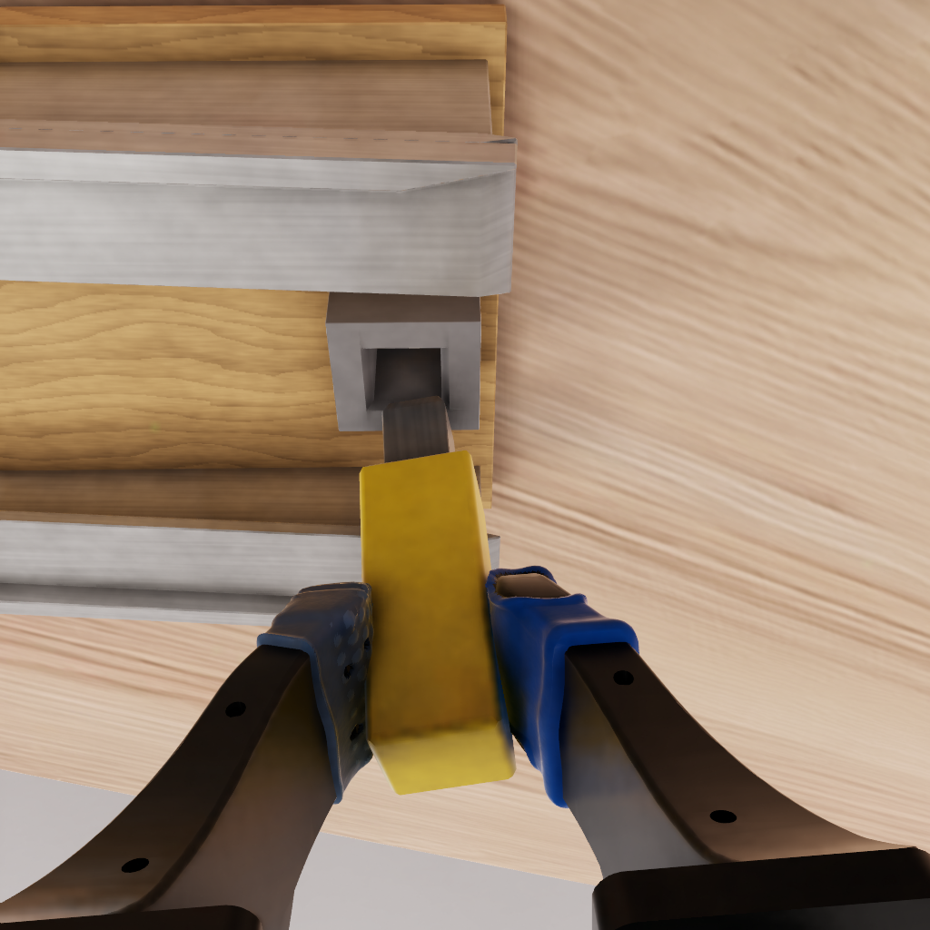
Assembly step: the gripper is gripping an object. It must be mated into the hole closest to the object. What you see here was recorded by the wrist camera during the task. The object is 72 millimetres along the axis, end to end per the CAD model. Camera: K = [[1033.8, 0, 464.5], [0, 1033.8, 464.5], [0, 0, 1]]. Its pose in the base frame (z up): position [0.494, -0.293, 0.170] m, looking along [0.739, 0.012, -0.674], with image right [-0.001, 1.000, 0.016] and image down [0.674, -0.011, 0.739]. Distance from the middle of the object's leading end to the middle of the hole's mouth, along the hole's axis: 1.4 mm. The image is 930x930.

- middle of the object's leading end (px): (417, 415)
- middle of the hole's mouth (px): (406, 379)
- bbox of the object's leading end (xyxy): [384, 392, 449, 438]
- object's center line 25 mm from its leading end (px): (425, 516)
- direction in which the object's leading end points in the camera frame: [-0.09, -0.75, 0.66]
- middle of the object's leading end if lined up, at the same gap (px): (406, 384)
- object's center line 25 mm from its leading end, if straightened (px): (415, 515)
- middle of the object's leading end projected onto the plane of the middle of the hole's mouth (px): (417, 411)
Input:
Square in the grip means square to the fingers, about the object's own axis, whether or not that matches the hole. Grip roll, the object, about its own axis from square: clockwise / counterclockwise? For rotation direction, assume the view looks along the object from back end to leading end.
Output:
counterclockwise
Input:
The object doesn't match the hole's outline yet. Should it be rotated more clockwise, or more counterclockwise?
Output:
It should be rotated more clockwise.
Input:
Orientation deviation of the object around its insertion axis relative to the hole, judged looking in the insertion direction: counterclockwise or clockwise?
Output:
counterclockwise
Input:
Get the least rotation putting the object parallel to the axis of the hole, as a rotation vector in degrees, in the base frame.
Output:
[4, -1, 0]
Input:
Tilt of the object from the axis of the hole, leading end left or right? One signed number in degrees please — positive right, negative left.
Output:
-4
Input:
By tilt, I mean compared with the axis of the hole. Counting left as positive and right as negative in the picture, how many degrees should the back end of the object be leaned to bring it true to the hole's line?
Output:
4°
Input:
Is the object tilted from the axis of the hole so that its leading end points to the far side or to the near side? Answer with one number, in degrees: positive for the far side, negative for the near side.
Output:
-1
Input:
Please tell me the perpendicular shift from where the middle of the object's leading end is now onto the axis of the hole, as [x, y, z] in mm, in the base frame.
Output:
[-8.3, -1.9, 0.0]
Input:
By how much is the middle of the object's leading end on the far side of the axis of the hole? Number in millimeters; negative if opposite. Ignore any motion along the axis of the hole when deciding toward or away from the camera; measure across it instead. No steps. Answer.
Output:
+8
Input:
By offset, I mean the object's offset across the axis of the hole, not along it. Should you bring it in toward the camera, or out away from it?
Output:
In toward the camera
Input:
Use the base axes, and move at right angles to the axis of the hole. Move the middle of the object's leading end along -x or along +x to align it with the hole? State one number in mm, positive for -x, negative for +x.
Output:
+8
